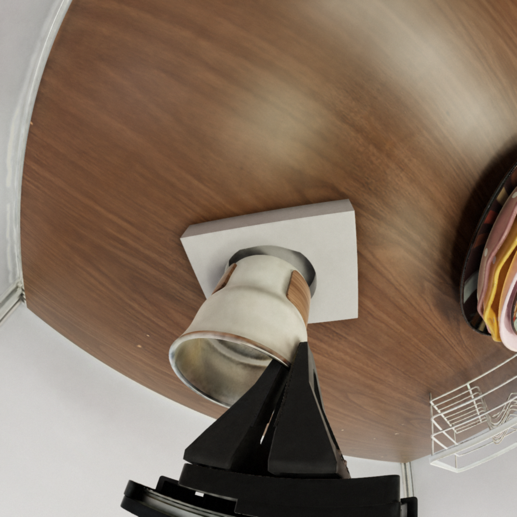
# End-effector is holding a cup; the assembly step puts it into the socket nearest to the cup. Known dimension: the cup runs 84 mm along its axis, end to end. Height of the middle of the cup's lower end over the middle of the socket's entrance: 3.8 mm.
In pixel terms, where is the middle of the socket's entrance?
(269, 282)
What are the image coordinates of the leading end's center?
(266, 290)
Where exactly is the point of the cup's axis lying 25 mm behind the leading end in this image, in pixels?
(258, 312)
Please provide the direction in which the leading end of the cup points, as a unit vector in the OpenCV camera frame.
[0.24, -0.52, 0.82]
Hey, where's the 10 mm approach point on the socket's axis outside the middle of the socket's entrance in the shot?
(268, 291)
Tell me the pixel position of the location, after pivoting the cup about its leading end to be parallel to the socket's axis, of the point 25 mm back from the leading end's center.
(263, 313)
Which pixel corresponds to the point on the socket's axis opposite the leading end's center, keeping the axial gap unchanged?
(269, 285)
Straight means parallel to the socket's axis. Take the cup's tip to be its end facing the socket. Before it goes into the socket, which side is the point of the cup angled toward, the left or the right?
It's angled toward the right.
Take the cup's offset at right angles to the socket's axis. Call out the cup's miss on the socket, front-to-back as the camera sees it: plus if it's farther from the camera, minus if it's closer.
+4.6 mm
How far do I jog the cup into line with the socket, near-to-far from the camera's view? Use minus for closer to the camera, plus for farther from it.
-4.6 mm
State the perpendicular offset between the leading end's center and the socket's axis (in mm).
4.9
